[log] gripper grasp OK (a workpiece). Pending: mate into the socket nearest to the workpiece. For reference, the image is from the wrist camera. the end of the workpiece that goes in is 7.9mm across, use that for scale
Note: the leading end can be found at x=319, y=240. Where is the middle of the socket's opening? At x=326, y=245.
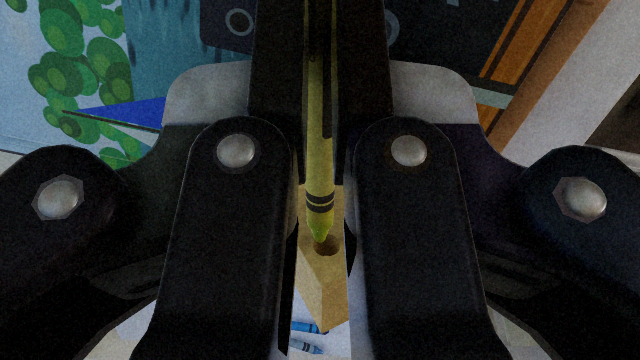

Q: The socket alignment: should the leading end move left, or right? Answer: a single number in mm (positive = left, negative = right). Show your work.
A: Leading end at x=319, y=240, socket at x=326, y=245
Gap along the axis ≈ 2.3 mm
Pushed straight in, it lands at x=319, y=244
Its miss has a component of 6.7 px left
Scale that way ≈ 3.16 px/mm
Offset = 6.7 / 3.16 = 2.1 mm
Answer: -2.1
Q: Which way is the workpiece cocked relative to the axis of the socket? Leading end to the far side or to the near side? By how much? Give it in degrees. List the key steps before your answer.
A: Leading end at x=319, y=240
50 mm back along its center line: x=320, y=106
If it were straight, that would be at x=320, y=105
The difference has a component of 1.2 px to the near side
At about 2.48 px/mm, that's 1.2 / 2.48 = 0.5 mm
Its back end leans asin(0.5 / 50) = 1° that way, so its leading end points to the far side
Answer: Far side, 1 degree
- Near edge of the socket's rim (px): x=326, y=256
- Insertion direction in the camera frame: [0.00, 0.72, 0.70]
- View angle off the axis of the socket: 37 degrees
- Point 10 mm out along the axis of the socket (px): x=327, y=224
